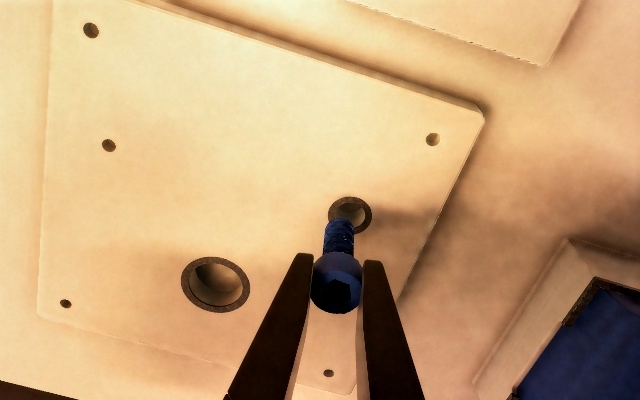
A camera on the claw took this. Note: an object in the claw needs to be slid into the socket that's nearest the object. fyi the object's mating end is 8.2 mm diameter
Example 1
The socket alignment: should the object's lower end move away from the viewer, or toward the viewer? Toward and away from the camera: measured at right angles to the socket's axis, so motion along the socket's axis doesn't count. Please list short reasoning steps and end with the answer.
Leading end at (339,230), socket at (349,216)
Gap along the axis ≈ 5.1 mm
Pushed straight in, it lands at (339,221)
Its miss has a component of 5.5 px away from the viewer
Scale that way ≈ 3.01 px/mm
Offset = 5.5 / 3.01 = 1.8 mm
So: Toward
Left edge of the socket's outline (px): (334,216)
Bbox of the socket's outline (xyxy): [334, 202, 365, 229]
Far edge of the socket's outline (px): (349,229)
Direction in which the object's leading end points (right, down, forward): [0.06, -0.47, 0.88]
